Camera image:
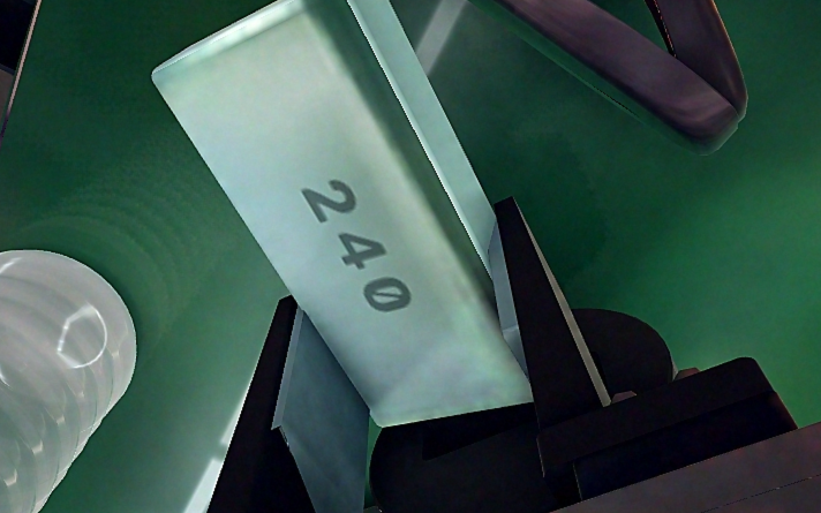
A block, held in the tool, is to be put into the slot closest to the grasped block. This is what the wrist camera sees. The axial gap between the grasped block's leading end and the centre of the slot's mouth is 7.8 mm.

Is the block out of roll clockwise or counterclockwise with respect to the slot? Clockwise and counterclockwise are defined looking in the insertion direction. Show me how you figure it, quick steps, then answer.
Across its leading end, its midline runs from x=388, y=407 to x=561, y=375
Matched to the slot, that would run from x=383, y=424 to x=560, y=357
So it's rolled about 16° clockwise
So: clockwise
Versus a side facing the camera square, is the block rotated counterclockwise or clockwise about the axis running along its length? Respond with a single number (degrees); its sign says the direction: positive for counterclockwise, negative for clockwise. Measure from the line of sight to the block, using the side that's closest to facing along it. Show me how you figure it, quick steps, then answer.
Across its leading end, its midline runs from x=388, y=407 to x=561, y=375
Square to the camera, that would run from x=384, y=441 to x=553, y=343
So it's rolled about 32° clockwise
So: -32
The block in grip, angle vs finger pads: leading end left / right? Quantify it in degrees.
left, 1°
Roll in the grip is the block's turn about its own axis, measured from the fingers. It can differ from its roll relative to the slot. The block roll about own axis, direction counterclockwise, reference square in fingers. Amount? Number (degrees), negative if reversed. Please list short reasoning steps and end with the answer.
Across its leading end, its midline runs from x=388, y=407 to x=561, y=375
Square in the fingers, that would run from x=383, y=424 to x=560, y=358
So it's rolled about 15° clockwise
So: -15
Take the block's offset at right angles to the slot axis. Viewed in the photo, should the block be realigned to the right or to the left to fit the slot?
Right
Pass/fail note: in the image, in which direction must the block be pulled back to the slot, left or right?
Right
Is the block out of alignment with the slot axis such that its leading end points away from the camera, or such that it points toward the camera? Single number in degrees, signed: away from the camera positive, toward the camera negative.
4
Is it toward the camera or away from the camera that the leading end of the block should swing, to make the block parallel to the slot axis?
toward
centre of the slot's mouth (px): x=510, y=405
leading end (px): x=469, y=392
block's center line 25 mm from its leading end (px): x=418, y=303
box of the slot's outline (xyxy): [421, 349, 609, 463]
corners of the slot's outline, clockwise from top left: x=424, y=417, x=596, y=349, x=609, y=391, x=421, y=463
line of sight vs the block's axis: 56°
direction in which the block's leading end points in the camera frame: [0.45, 0.81, 0.38]
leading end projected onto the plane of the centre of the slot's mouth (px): x=484, y=419
